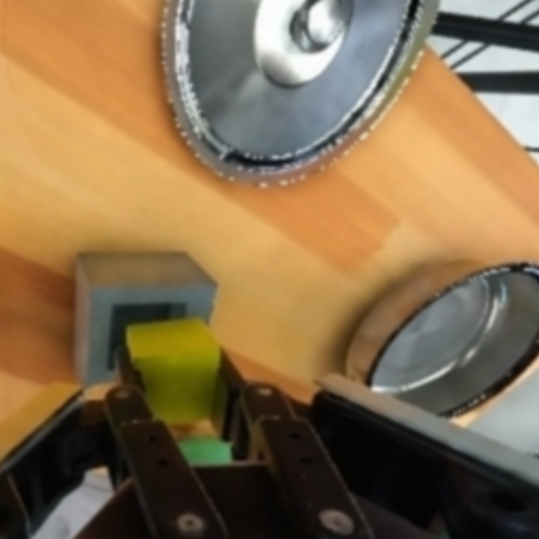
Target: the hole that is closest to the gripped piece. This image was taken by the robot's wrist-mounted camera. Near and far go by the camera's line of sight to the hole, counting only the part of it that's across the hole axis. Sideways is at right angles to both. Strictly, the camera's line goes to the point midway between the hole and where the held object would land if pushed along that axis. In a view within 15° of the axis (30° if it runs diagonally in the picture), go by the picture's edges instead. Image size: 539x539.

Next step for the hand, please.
Tilt the gripped piece's rear end 4 degrees right and 8 degrees farther from the camera, pivoting on its leading end. Twist it 9 degrees clockwise, as seen from its rear end. Shift the gripped piece 0.0037 m left and 0.0065 m closer to the camera. Then guide it straight in.
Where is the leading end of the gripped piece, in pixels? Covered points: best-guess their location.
(164, 354)
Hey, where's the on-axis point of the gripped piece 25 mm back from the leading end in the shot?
(175, 384)
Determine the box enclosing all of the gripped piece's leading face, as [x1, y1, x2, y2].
[126, 315, 201, 389]
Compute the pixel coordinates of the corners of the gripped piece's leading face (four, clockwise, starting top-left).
(126, 324), (201, 315), (199, 381), (131, 389)
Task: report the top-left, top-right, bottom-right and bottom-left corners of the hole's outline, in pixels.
(112, 303), (187, 302), (174, 368), (106, 370)
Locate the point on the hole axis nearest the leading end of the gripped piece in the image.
(150, 347)
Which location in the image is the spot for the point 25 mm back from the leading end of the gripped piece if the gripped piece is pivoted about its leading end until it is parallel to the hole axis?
(183, 389)
